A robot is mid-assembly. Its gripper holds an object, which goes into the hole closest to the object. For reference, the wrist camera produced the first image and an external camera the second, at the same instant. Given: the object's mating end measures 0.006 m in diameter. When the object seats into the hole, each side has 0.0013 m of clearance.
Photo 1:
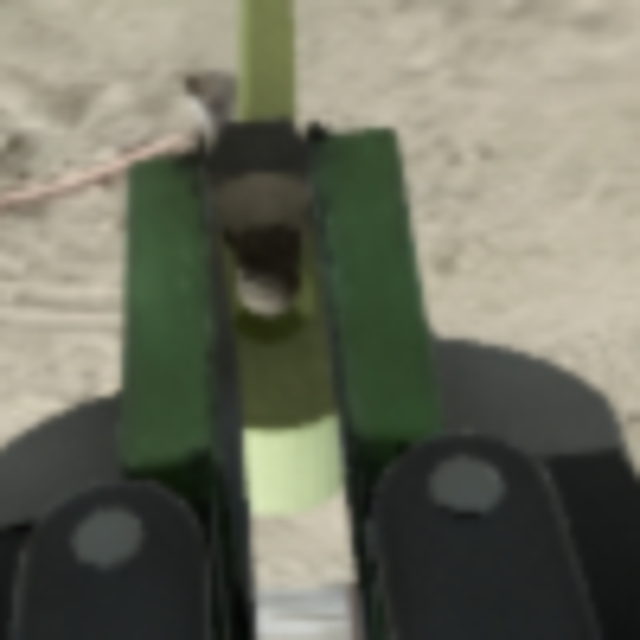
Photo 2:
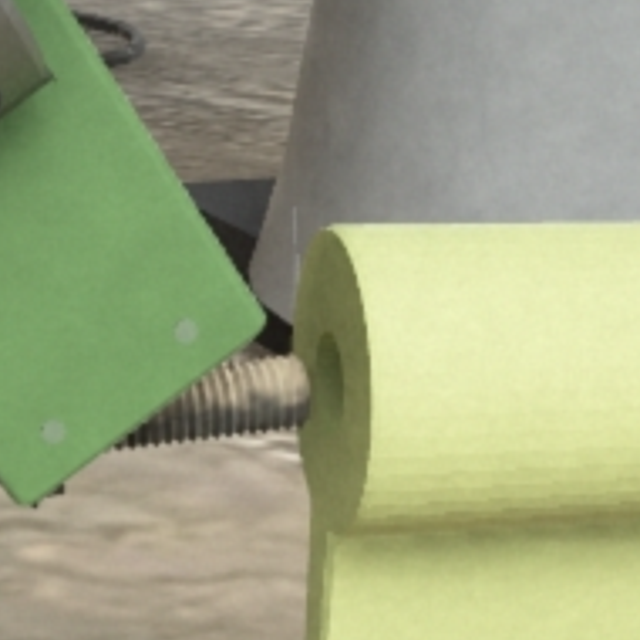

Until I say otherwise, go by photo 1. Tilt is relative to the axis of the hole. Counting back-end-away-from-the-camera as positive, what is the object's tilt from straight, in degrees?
5 degrees
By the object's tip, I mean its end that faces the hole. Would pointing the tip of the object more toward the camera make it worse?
Yes
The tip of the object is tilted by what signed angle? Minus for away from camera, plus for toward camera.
+5°
